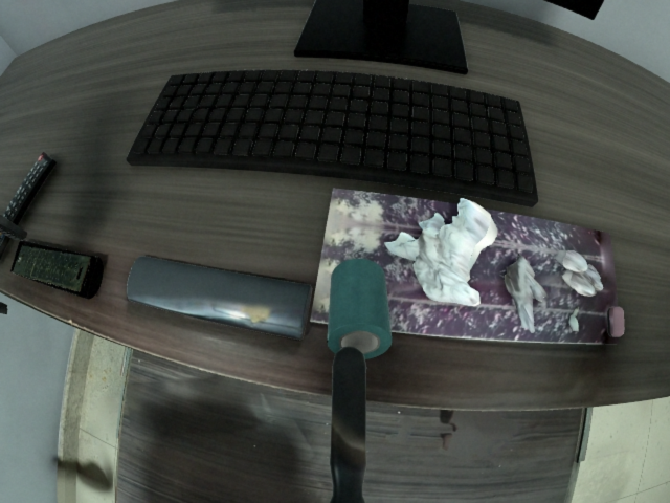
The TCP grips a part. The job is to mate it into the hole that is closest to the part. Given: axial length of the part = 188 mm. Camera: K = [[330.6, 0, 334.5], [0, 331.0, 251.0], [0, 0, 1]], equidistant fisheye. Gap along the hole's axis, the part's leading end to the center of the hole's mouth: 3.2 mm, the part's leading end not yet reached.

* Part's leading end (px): (349, 347)
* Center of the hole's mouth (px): (359, 343)
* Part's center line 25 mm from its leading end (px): (349, 391)
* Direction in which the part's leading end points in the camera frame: [0.02, -0.82, 0.58]
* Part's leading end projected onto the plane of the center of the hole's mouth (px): (349, 342)
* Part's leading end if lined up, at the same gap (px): (359, 347)
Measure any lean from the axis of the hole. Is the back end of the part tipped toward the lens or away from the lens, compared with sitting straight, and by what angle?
Away from the lens, 15.1°
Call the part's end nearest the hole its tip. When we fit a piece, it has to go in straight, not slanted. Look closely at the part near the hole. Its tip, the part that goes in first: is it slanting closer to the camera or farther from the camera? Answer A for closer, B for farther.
A
